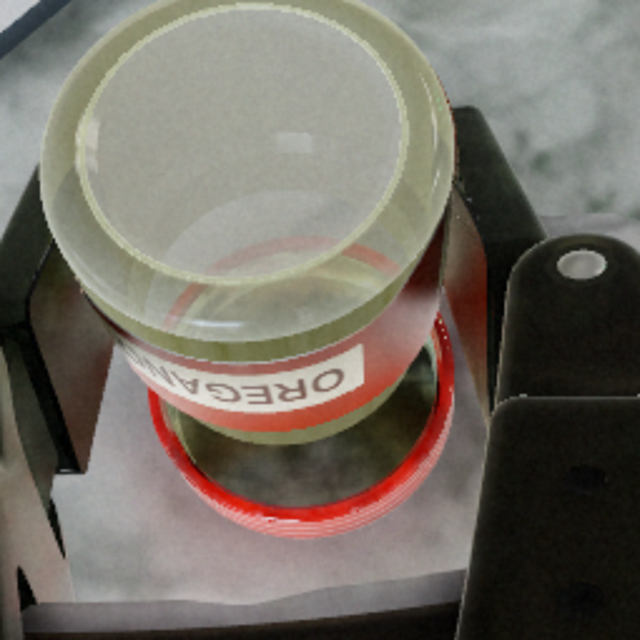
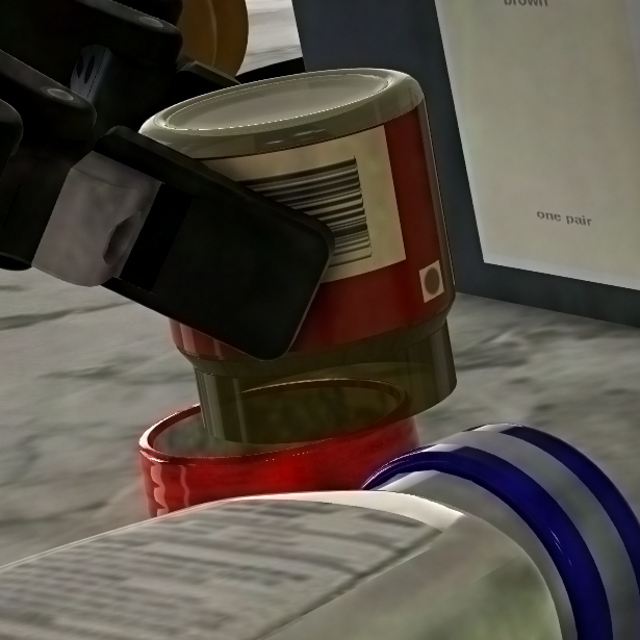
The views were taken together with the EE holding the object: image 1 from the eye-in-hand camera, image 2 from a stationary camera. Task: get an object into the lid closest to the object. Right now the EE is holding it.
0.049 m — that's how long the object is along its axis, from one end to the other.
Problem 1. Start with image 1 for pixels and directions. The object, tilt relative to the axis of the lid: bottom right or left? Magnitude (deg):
1 degree left
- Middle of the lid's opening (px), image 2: [273, 417]
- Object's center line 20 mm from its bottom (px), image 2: [307, 279]

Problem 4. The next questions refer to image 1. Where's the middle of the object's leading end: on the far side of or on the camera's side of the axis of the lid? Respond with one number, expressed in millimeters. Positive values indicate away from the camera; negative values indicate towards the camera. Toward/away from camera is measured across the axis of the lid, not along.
9

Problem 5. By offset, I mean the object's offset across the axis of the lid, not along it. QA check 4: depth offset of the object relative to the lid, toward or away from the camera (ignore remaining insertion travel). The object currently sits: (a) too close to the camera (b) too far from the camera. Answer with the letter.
b

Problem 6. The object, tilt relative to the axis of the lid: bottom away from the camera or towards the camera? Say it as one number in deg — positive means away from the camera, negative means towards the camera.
0
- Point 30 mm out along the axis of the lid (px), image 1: [272, 285]
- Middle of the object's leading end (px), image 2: [330, 402]
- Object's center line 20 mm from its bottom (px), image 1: [267, 251]
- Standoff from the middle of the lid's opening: 1 mm
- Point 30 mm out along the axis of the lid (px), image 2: [240, 231]
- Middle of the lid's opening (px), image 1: [298, 370]
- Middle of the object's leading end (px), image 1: [281, 311]
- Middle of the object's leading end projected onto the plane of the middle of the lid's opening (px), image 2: [331, 408]
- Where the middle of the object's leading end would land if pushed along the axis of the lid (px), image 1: [282, 313]

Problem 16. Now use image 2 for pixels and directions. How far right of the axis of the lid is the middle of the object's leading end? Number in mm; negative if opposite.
9

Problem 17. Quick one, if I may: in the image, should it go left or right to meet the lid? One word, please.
left
